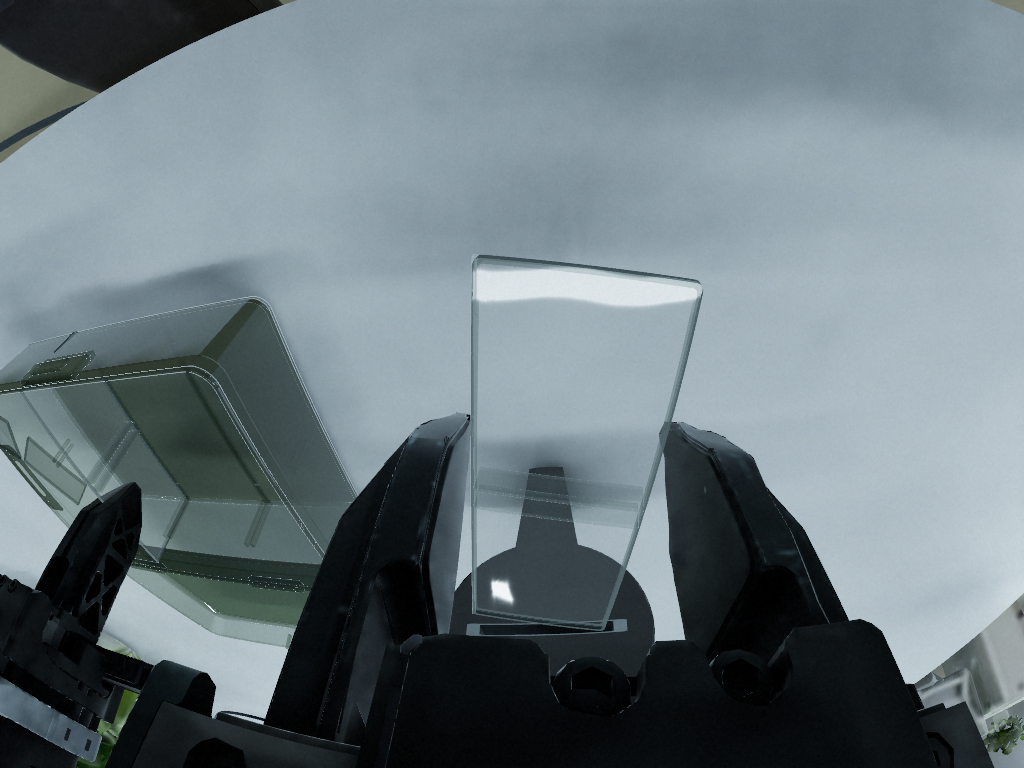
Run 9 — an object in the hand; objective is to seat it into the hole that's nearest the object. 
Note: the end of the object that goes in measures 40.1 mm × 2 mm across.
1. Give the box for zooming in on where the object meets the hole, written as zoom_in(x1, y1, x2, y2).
zoom_in(230, 120, 760, 650)
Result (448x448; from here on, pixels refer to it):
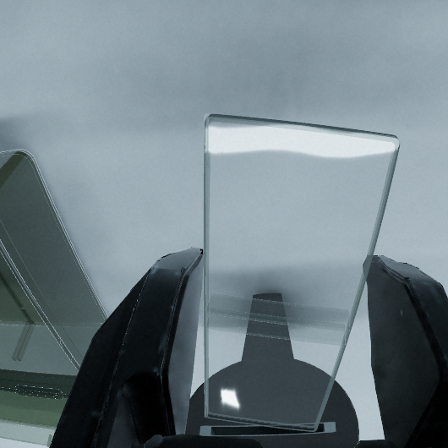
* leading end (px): (260, 423)
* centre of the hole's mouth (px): (267, 430)
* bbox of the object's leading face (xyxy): [206, 413, 314, 432]
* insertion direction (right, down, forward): [0.12, 0.77, 0.63]
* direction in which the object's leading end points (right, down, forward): [-0.05, 0.84, 0.54]
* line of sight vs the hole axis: 24°
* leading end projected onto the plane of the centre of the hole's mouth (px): (261, 429)
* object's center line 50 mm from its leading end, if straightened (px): (246, 347)

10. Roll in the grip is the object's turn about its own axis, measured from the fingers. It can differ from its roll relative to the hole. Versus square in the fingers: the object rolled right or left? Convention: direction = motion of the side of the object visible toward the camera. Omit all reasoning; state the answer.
left

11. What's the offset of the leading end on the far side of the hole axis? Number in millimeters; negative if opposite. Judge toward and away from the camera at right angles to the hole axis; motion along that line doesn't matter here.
+1

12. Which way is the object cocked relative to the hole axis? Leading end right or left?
left

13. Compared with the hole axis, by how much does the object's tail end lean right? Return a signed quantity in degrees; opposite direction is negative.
+10

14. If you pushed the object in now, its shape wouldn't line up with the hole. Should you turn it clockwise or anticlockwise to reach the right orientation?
Turn it anticlockwise.

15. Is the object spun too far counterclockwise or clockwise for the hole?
Clockwise

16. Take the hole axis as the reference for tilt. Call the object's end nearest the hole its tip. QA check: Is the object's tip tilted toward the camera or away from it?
The tip is tilted 5° toward the camera.

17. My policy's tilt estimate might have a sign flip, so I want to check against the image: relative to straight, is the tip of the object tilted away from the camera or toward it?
The tip is tilted toward the camera.
